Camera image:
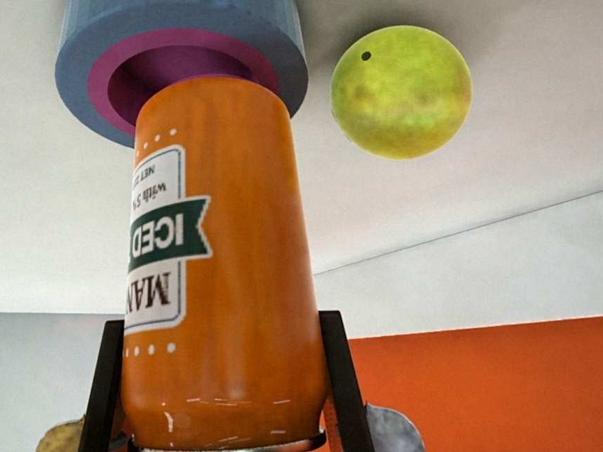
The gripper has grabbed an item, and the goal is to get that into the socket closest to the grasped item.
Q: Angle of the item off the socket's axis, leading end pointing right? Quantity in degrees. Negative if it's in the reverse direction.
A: 0
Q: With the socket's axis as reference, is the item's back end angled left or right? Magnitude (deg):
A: 0°
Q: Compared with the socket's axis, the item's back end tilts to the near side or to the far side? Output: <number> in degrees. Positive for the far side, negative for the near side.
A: -1
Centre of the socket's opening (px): (185, 99)
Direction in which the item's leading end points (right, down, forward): [-0.05, -0.90, 0.43]
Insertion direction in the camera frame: [-0.04, -0.91, 0.42]
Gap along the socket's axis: 10.6 mm
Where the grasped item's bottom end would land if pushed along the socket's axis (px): (212, 92)
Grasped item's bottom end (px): (213, 115)
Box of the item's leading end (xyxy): [147, 71, 277, 148]
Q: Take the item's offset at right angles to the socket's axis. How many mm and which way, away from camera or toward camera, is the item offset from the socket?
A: 4.4 mm toward the camera.
